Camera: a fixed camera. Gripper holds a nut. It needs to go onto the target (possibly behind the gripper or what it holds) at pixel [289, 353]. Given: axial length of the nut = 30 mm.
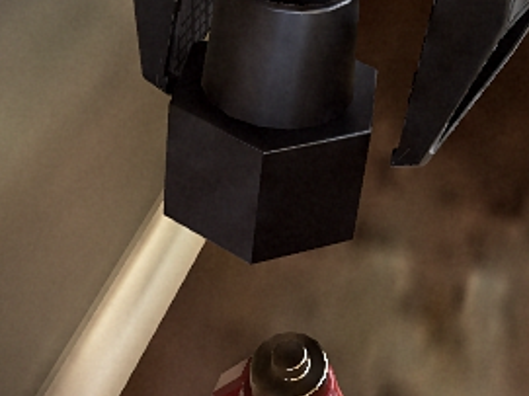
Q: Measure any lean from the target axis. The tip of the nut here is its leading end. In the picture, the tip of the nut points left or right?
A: left
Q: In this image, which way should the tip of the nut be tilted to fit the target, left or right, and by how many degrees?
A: Right, 6 degrees
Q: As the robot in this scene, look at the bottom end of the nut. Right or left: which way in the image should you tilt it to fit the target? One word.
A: right
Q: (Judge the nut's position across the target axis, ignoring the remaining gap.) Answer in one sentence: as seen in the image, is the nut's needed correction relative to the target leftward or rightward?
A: Its needed correction is rightward.
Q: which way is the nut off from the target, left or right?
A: left
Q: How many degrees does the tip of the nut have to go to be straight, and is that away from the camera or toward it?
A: 13°, away from the camera
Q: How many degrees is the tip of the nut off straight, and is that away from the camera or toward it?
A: 13°, toward the camera
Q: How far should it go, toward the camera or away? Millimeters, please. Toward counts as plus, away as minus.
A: +2.9 mm
